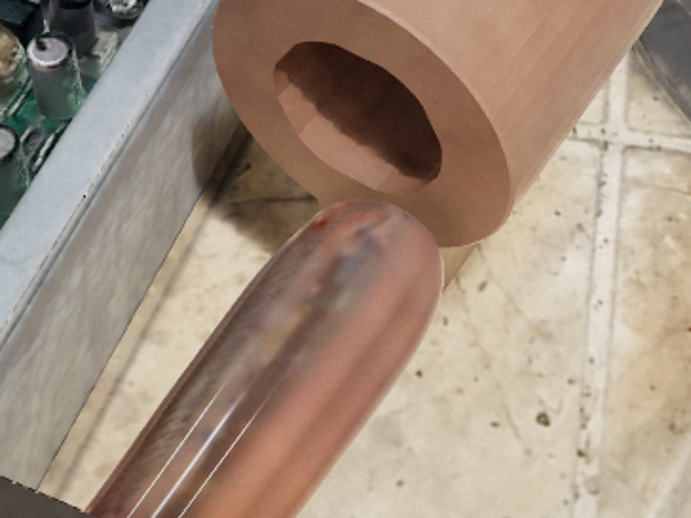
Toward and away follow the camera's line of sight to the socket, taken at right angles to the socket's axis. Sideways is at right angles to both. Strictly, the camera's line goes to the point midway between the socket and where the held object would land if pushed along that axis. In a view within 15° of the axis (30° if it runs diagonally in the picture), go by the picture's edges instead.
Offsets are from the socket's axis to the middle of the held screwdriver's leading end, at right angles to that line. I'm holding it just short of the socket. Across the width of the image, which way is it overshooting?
To the right.

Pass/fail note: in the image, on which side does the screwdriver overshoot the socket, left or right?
Right

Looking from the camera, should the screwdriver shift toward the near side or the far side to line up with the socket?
Near side
